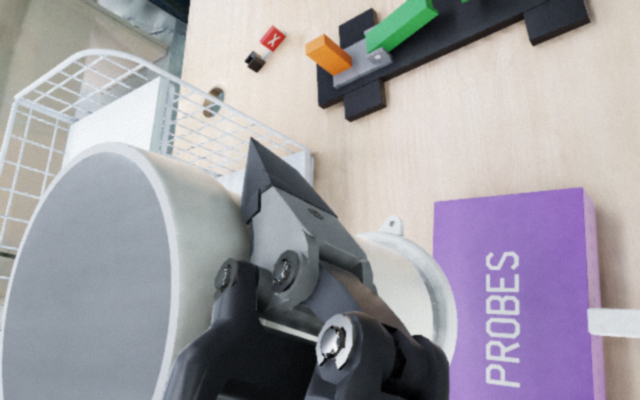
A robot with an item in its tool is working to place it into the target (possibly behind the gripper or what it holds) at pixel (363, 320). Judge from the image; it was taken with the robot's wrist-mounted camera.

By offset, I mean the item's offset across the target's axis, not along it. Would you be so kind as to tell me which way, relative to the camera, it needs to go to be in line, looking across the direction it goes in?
Away from the camera

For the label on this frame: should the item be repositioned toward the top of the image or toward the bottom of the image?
Bottom

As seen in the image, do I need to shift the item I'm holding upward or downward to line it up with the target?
downward

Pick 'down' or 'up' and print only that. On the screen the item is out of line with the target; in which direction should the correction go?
down

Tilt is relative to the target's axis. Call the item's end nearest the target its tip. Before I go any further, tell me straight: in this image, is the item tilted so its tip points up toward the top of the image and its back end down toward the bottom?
Yes

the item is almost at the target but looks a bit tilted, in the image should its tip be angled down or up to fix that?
its tip should be angled down.

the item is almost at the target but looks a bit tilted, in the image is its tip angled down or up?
its tip is angled up.
